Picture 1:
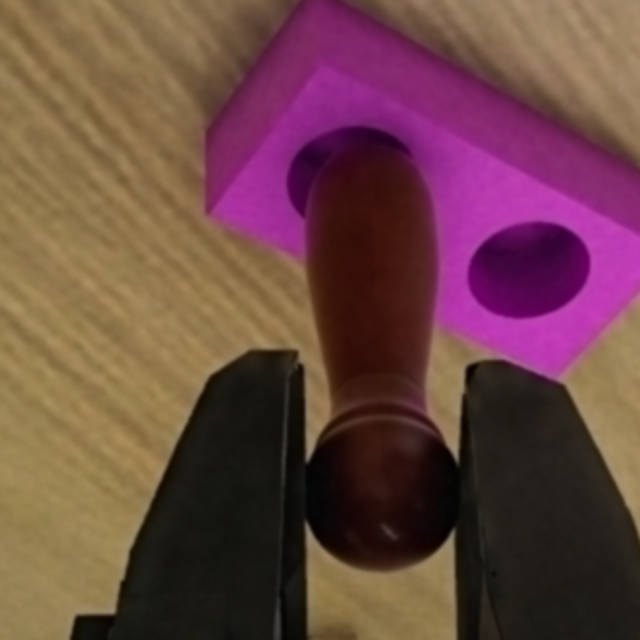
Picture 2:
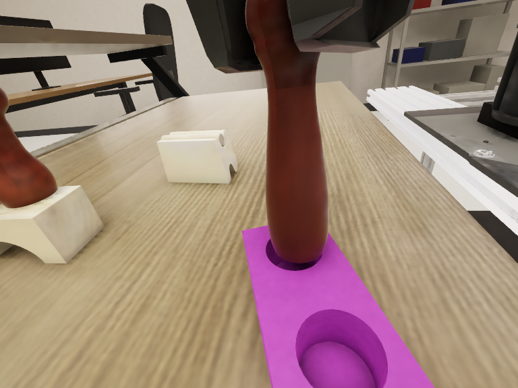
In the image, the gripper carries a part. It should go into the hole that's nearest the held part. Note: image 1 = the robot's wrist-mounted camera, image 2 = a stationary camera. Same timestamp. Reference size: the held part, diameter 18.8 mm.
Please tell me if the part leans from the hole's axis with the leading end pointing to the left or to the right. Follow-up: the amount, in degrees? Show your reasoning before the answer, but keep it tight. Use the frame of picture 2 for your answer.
Leading end at [298, 246]
50 mm back along its center line: [290, 81]
If it were straight, that would be at [293, 83]
The difference has a component of 2.3 px to the left
At about 4.38 px/mm, that's 2.3 / 4.38 = 0.5 mm
Its tail end leans asin(0.5 / 50) = 1° that way, so its leading end points to the right
Answer: 1° right

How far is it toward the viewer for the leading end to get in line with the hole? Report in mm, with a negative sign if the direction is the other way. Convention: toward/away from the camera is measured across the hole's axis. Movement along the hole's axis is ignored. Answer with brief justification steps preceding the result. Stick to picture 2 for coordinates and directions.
Picture 2: leading end at [298, 246], hole at [293, 248]
Picture 1: leading end at [369, 189], hole at [353, 181]
Let g be the gap along the axis, d the offset away from picture 2's camera, and s the offset to the right in picture 2
s ≈ 1.7 mm
In picture 2 it looks 0.4 mm out along the axis: 0.71 g + 0.7 d - 0.01 s = 0.4
In picture 1 it looks 1.4 mm out along the axis: 0.59 g - 0.68 d - 0.44 s = 1.4
Solving: g = 2.0 mm, d = -1.4 mm
Answer: -1.4

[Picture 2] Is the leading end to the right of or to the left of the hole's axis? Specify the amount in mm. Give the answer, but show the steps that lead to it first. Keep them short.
Leading end at [298, 246], hole at [293, 248]
Gap along the axis ≈ 2.0 mm
Pushed straight in, it lands at [299, 251]
Its miss has a component of 5.1 px to the right
Scale that way ≈ 2.97 px/mm
Offset = 5.1 / 2.97 = 1.7 mm
Answer: 1.7 mm right

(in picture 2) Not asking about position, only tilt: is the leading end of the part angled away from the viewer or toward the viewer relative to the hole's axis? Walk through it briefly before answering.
If it were straight, the part would be seen about 46° from end-on
It's seen about 51° from end-on
Its tail end leans 51 - 46 = 5° away from the viewer, so its leading end points toward the viewer
Answer: toward
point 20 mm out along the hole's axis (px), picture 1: [364, 267]
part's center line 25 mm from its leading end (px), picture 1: [373, 291]
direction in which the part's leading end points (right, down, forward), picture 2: [0.11, 0.89, 0.44]
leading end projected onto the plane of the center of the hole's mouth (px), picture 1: [368, 181]

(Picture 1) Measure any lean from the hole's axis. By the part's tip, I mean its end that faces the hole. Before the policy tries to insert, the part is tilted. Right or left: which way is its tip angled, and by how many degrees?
Right, 3 degrees

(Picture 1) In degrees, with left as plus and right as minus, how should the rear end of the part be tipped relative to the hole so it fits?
-3°

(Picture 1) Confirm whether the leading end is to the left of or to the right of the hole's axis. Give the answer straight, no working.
right

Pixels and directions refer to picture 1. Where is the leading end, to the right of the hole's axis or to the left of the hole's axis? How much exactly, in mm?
2.2 mm right
